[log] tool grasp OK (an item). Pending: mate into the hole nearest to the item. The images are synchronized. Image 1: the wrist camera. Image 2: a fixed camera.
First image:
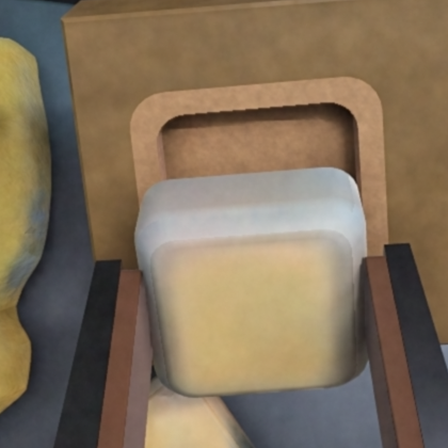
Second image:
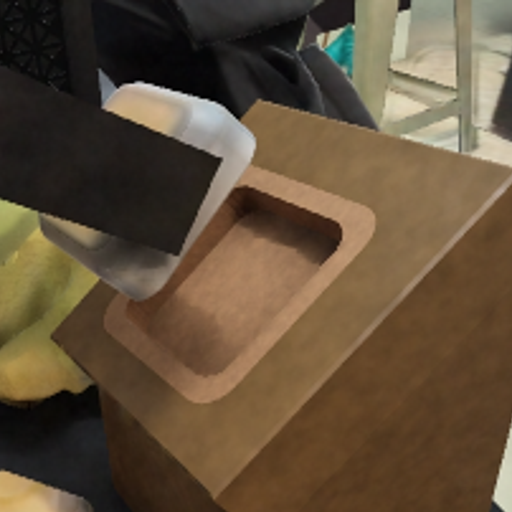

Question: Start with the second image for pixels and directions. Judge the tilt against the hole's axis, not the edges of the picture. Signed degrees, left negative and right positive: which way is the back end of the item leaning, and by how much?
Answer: -8°

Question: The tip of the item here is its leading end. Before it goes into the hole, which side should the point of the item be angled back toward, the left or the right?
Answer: It should be angled back toward the left.

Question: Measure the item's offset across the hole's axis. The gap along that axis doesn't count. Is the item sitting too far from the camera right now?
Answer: Yes

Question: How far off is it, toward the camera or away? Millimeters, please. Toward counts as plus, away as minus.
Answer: -2 mm

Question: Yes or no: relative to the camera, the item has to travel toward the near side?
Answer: Yes
